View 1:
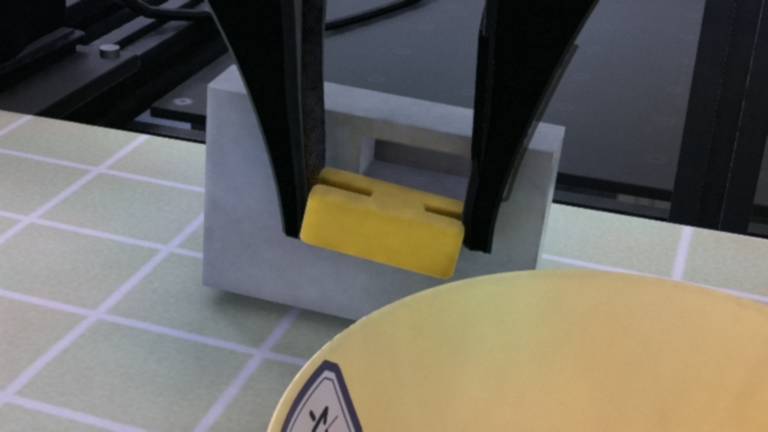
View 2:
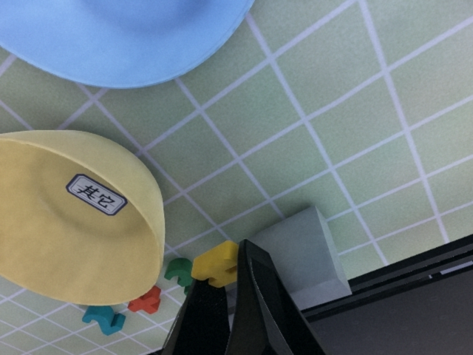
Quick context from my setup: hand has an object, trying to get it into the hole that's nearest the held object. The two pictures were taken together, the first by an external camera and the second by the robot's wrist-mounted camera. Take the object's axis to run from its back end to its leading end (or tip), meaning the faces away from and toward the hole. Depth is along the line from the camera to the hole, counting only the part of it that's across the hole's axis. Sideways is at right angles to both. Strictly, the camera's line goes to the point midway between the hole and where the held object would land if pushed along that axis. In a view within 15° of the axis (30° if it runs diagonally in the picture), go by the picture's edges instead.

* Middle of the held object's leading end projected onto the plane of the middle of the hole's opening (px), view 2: [253, 285]
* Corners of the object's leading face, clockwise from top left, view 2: [220, 271], [257, 254], [257, 272], [218, 288]
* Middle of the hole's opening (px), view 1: [430, 172]
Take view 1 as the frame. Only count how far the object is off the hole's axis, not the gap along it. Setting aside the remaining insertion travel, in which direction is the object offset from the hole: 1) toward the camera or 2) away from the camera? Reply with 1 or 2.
2
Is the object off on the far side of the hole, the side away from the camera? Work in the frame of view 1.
Yes
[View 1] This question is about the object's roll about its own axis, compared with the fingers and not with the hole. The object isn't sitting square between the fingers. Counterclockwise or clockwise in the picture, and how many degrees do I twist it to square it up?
Counterclockwise, 11°
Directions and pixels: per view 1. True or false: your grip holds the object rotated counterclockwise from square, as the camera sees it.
False
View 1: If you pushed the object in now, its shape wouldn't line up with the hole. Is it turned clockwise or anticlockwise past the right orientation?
It's turned clockwise past it.
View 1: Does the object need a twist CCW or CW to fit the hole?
It needs a 7° twist CCW.
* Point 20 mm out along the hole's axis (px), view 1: [410, 206]
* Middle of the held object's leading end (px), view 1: [390, 205]
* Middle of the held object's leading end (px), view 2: [237, 272]
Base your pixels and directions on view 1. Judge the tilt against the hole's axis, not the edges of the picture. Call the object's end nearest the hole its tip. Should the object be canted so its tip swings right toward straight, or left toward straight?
Right
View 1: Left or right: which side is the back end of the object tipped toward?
Right
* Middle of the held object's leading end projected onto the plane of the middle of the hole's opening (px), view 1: [407, 178]
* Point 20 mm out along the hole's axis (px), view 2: [226, 275]
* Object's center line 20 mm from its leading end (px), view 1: [382, 234]
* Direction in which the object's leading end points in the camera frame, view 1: [0.10, -0.31, 0.94]
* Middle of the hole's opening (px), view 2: [246, 292]
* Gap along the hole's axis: 16.1 mm
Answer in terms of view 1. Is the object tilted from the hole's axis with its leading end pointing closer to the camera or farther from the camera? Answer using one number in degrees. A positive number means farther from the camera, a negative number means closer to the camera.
+11
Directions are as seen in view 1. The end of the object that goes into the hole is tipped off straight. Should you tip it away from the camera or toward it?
toward
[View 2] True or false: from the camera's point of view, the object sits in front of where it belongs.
True
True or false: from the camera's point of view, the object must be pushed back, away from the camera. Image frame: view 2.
True
